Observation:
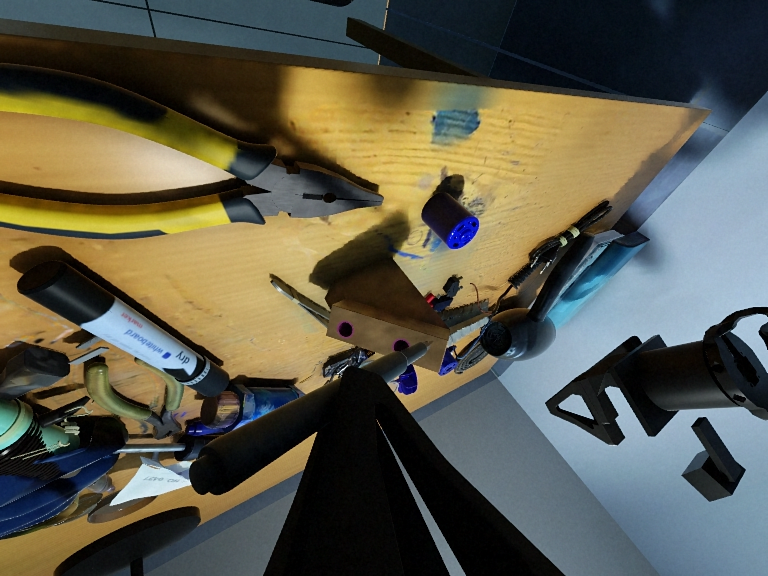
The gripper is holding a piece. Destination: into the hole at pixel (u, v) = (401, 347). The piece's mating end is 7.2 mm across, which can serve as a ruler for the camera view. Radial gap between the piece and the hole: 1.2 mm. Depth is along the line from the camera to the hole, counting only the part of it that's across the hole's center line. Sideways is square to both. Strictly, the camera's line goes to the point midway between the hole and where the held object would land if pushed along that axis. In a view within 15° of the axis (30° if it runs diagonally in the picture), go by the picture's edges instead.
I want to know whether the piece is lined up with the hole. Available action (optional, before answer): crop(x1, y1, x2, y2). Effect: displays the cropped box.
crop(360, 290, 480, 410)
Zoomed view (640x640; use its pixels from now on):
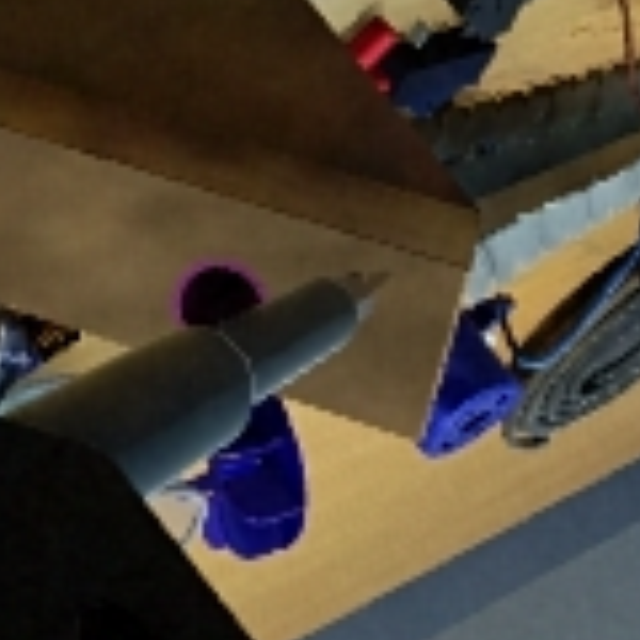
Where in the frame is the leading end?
[384, 278]
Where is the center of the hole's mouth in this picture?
[220, 307]
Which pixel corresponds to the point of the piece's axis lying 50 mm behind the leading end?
[185, 393]
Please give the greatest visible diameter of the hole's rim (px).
85 px
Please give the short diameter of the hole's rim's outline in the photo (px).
78 px
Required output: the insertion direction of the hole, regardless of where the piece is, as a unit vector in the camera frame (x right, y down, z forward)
[0.25, -0.13, 0.96]
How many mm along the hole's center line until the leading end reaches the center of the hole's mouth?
2.1 mm
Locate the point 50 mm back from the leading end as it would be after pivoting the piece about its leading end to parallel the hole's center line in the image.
[321, 465]
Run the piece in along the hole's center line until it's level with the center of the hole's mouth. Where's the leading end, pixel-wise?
[386, 272]
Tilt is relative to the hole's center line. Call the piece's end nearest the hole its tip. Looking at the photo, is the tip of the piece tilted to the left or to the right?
To the right.
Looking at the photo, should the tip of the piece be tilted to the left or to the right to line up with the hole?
To the left.
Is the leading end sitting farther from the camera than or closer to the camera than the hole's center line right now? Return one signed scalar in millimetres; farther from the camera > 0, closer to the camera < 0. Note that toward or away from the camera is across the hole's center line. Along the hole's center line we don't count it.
-12.7
